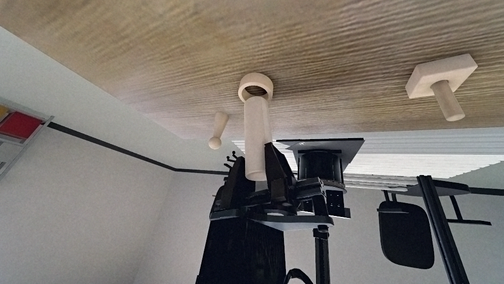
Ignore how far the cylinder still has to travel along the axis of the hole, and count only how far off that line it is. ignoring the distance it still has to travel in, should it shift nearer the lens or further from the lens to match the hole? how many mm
nearer the lens, 10.0 mm
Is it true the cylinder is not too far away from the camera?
No
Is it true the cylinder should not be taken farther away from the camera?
Yes
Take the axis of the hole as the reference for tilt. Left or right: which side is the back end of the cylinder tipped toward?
Right
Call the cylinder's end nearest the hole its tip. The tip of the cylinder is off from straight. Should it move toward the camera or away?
toward
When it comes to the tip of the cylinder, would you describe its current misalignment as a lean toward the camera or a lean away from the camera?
Away
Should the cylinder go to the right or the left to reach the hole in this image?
The left
